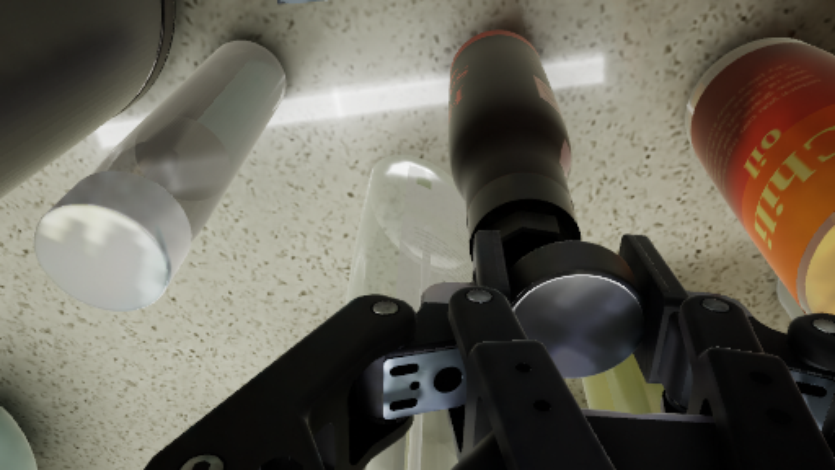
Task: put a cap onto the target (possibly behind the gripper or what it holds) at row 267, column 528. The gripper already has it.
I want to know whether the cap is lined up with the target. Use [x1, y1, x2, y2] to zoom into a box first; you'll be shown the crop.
[450, 150, 690, 390]
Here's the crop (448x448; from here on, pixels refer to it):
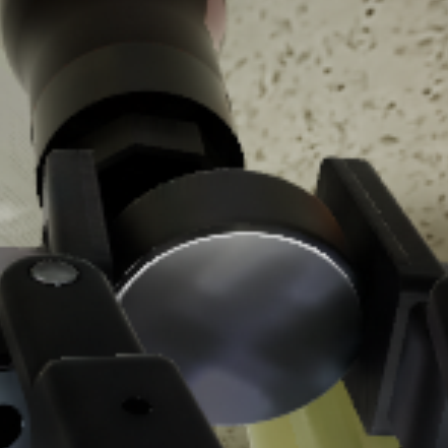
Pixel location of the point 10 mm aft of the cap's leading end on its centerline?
(230, 320)
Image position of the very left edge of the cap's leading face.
(95, 292)
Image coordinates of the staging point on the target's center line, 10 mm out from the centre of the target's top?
(153, 260)
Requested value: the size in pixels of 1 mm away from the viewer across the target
5.4
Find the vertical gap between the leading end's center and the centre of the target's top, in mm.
22 mm
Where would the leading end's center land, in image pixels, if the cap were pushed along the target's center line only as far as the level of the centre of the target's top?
(195, 178)
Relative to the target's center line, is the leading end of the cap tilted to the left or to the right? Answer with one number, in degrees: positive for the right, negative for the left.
0
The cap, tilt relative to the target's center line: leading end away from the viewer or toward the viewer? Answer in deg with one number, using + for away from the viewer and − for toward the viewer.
+2
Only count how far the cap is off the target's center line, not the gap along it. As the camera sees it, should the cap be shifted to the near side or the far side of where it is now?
the far side
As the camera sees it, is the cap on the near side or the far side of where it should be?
the near side
